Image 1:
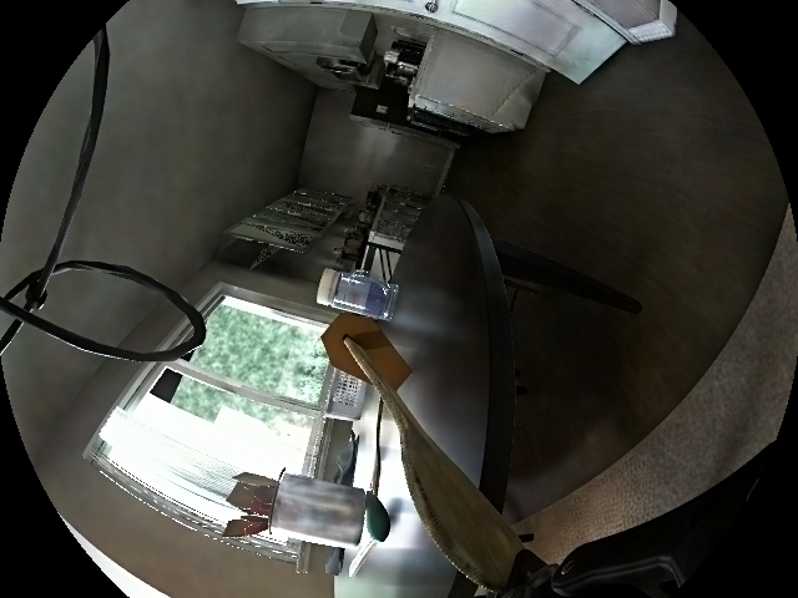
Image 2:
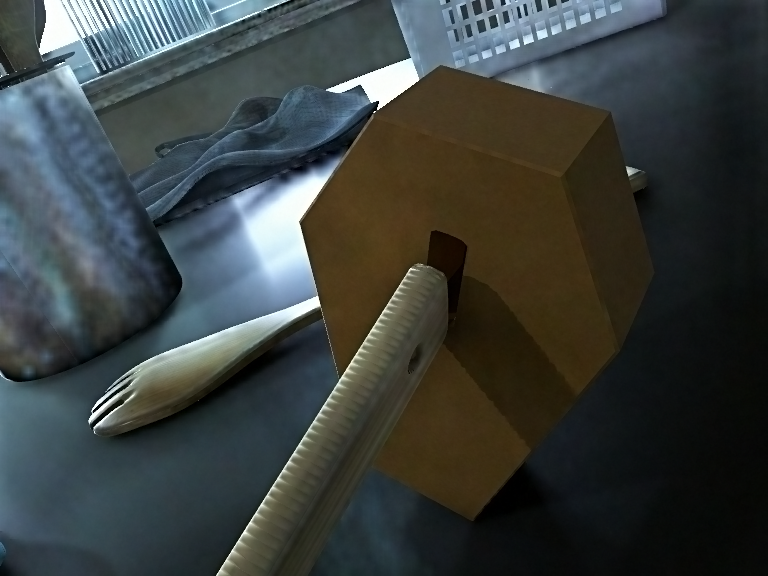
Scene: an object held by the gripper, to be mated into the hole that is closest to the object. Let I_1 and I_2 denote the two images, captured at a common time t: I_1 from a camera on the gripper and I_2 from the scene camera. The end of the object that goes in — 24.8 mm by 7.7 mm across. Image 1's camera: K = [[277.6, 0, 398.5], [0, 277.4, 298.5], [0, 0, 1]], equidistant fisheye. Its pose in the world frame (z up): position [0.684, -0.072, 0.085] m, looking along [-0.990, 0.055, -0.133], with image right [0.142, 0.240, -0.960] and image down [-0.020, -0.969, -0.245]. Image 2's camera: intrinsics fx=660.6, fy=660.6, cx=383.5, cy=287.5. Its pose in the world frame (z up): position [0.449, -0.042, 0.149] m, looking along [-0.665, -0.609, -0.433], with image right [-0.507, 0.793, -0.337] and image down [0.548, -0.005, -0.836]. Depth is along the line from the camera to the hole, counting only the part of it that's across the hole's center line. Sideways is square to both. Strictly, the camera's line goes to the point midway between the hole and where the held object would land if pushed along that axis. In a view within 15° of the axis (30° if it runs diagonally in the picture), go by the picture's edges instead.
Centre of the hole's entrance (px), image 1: (351, 342)
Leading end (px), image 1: (352, 343)
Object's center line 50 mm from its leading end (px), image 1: (360, 357)
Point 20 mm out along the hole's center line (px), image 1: (351, 344)
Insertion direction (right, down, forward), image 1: [-0.14, 0.02, 0.99]
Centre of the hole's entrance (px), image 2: (442, 281)
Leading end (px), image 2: (435, 294)
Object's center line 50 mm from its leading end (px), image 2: (308, 492)
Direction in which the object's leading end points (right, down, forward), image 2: [0.50, -0.72, 0.48]
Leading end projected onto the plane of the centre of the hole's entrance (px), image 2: (440, 287)
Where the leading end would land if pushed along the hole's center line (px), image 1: (352, 343)

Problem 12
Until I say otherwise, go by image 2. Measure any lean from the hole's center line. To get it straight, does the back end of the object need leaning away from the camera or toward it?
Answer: Toward the camera

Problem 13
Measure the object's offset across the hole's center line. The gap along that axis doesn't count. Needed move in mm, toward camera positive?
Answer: 1.8 mm

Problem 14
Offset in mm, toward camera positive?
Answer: -1.8 mm

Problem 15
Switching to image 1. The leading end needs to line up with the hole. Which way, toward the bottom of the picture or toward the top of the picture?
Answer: Up
